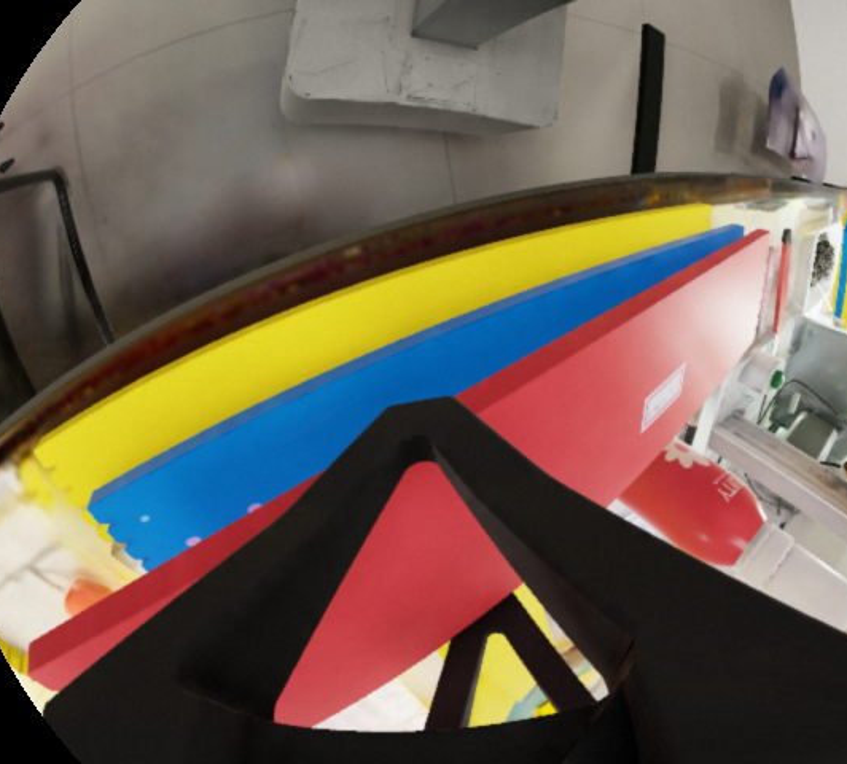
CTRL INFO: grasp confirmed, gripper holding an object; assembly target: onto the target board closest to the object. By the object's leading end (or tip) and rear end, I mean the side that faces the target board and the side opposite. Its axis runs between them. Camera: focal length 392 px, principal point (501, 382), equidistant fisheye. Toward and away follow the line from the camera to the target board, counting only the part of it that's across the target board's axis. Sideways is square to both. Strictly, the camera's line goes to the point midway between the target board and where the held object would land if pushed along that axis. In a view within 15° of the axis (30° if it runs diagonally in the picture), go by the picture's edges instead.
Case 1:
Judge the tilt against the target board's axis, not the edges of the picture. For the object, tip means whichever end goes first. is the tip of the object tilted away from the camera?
no

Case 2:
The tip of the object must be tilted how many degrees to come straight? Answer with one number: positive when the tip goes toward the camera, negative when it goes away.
-5.9°

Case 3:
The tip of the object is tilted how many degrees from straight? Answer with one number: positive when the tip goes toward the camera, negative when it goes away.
+5.9°

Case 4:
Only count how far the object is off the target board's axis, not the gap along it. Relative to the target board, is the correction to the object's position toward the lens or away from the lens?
Away from the lens

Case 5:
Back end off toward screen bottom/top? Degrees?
Toward screen top, 5.5°

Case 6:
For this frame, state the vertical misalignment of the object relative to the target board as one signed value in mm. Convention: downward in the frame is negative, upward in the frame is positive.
+3.5 mm

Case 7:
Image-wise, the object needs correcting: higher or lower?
Lower
